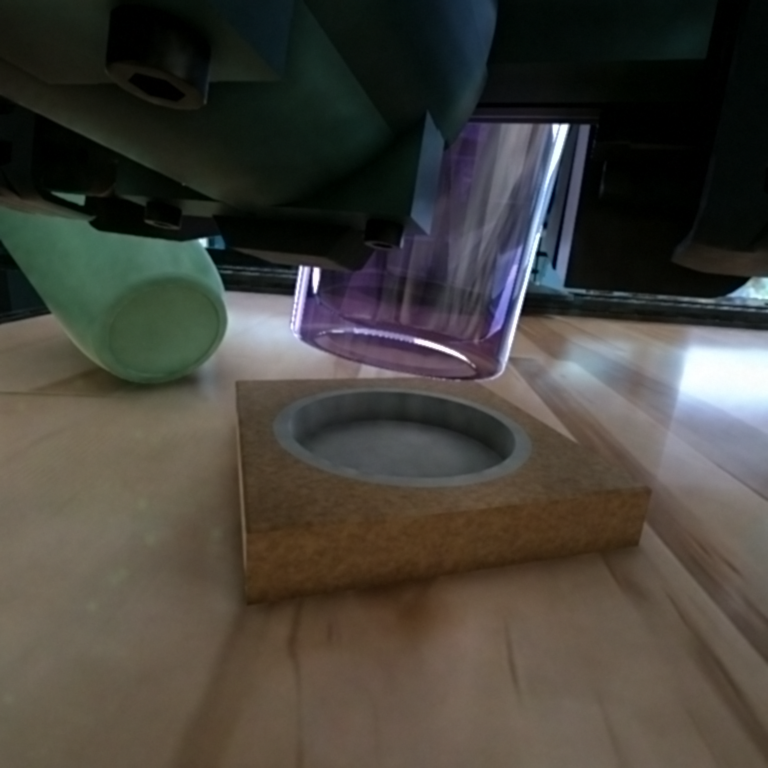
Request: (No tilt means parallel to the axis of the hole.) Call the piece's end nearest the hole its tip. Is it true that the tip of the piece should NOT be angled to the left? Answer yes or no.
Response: yes
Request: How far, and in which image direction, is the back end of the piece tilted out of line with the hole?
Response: 7° to the right
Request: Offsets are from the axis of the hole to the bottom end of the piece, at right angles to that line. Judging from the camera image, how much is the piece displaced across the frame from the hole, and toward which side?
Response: 3.6 mm toward the left
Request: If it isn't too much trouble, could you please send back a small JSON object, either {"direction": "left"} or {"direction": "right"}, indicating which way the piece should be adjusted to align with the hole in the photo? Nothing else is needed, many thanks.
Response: {"direction": "right"}
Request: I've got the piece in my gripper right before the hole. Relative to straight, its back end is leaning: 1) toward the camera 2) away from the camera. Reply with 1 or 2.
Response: 2
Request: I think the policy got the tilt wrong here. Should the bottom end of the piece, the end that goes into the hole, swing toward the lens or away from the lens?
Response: away
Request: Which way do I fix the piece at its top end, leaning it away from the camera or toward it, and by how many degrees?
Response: Toward the camera, 24°
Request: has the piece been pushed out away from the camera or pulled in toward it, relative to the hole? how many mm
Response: pushed out away from the camera, 6.3 mm
